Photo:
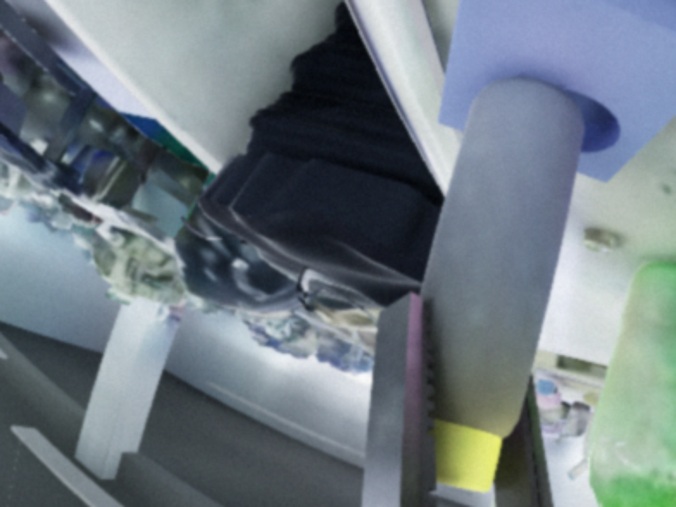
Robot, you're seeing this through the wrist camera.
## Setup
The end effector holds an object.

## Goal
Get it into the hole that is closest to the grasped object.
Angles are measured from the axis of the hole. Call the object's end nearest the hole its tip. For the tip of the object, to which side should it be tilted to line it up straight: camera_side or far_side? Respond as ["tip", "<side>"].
["tip", "camera_side"]
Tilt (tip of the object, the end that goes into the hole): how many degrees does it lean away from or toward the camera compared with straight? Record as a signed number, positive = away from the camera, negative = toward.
9°
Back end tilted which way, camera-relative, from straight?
Toward the camera.
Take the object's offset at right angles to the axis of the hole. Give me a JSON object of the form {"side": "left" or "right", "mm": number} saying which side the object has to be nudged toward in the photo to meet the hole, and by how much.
{"side": "right", "mm": 12.1}
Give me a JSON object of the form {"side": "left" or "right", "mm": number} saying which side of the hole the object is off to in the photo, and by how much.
{"side": "left", "mm": 12.1}
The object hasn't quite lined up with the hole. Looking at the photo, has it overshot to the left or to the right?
It has overshot to the left.
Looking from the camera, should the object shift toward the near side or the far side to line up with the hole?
Far side
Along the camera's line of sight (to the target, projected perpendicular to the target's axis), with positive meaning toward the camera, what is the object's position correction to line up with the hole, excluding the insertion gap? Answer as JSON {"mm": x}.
{"mm": -7.0}
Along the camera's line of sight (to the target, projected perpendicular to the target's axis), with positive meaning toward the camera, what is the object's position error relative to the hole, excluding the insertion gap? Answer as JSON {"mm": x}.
{"mm": 7.0}
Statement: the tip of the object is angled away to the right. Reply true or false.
false
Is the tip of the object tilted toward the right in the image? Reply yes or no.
no
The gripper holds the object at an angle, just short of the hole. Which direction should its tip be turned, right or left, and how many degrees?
Right, 3 degrees
